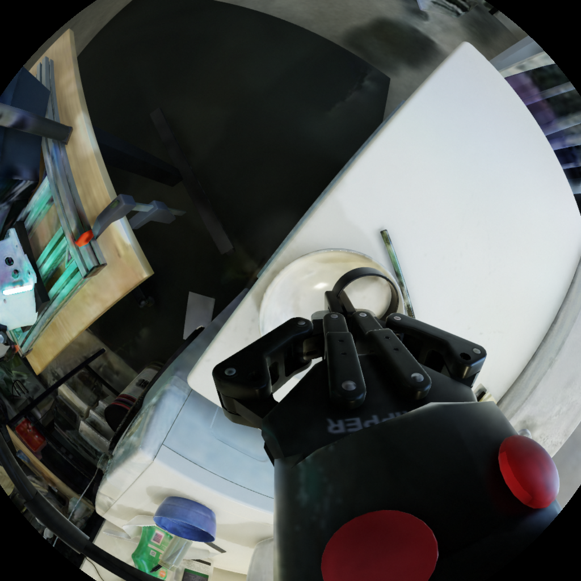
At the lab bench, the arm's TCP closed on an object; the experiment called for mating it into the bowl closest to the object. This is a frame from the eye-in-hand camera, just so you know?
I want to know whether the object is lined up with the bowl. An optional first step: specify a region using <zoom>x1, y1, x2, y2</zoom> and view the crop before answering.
<zoom>180, 50, 530, 400</zoom>
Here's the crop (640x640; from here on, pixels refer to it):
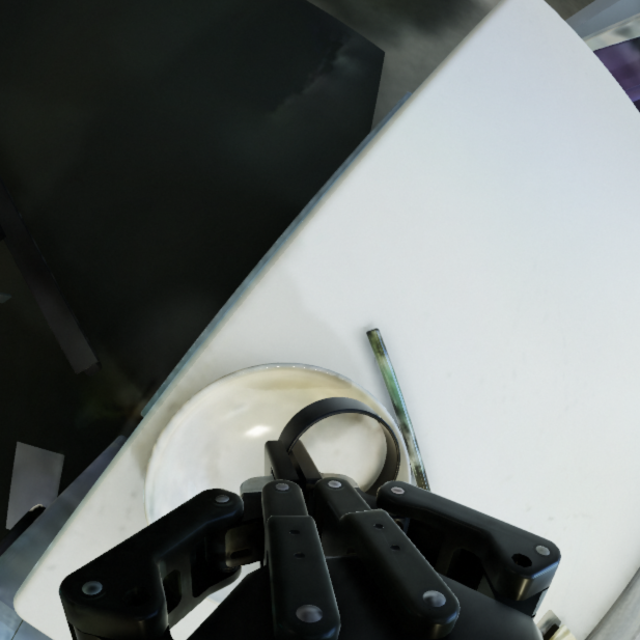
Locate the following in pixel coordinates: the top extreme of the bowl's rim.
(287, 369)
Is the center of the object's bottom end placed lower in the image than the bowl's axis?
no
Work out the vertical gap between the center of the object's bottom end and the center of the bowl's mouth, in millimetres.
33 mm
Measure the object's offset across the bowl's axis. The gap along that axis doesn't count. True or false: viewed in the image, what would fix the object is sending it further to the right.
False
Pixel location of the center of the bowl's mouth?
(281, 504)
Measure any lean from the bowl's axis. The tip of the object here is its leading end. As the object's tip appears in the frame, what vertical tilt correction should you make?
Tip tilted down
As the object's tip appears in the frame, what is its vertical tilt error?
Tip tilted up
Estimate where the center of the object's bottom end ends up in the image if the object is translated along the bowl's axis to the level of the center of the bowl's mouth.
(312, 435)
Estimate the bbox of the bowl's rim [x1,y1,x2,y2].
[149, 369, 402, 612]
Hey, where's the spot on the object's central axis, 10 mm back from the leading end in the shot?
(340, 465)
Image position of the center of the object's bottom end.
(332, 454)
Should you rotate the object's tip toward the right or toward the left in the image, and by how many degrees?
Toward the right, 2°
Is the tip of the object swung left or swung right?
It's swung left.
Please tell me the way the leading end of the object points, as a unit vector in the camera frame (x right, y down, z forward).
[-0.05, -0.40, 0.91]
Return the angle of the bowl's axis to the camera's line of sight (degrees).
24°
